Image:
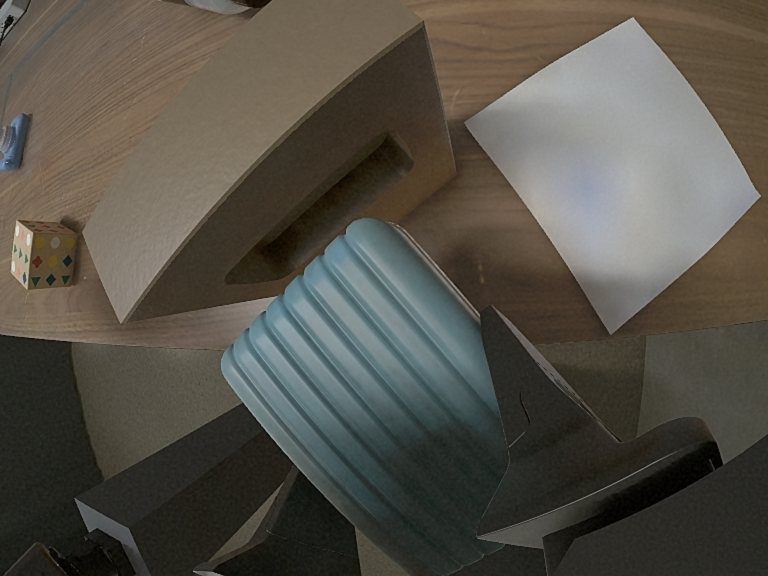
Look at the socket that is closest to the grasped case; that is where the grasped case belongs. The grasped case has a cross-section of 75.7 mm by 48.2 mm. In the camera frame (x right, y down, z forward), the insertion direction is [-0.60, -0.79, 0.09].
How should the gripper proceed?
Tilt the grasped case's rear end 4 deg to the left, pivoting on its leading end. Shift the grasped case 19.5 mm to the right and 1.7 mm away from the viewer. Then push it straight in.
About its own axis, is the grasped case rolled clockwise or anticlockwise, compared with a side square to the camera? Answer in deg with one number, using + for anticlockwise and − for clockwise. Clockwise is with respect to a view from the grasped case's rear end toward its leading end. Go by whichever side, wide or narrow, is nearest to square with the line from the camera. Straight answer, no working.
20
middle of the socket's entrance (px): (324, 217)
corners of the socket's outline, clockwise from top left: (213, 287), (393, 121), (418, 165), (284, 280)
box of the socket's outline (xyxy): [213, 121, 418, 287]
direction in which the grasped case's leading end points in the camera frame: [-0.65, -0.75, 0.10]
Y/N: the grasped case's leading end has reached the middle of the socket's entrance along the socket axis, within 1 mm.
no
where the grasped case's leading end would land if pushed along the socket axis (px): (279, 248)
